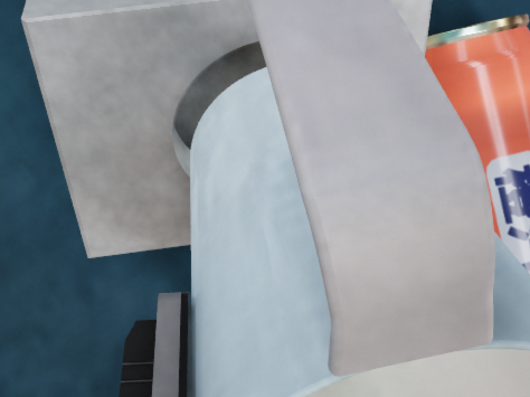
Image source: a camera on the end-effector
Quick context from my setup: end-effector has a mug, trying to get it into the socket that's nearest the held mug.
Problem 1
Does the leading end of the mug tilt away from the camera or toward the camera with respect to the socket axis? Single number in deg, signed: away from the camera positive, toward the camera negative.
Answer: 1
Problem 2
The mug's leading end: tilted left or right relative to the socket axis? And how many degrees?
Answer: left, 1 deg
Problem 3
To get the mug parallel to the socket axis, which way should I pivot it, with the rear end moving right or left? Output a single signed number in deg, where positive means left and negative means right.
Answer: 1
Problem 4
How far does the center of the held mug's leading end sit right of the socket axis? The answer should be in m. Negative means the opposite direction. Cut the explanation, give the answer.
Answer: 0.0029
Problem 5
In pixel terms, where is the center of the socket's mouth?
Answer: [275, 129]
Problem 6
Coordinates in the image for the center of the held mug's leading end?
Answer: [290, 146]
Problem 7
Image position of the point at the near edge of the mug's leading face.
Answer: [265, 64]
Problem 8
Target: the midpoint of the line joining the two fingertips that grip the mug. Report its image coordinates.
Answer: [200, 342]
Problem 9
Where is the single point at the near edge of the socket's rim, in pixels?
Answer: [248, 44]
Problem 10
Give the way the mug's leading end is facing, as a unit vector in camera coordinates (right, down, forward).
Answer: [-0.13, -0.57, 0.81]
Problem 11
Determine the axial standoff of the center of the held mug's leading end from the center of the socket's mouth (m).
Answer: 0.0098 m
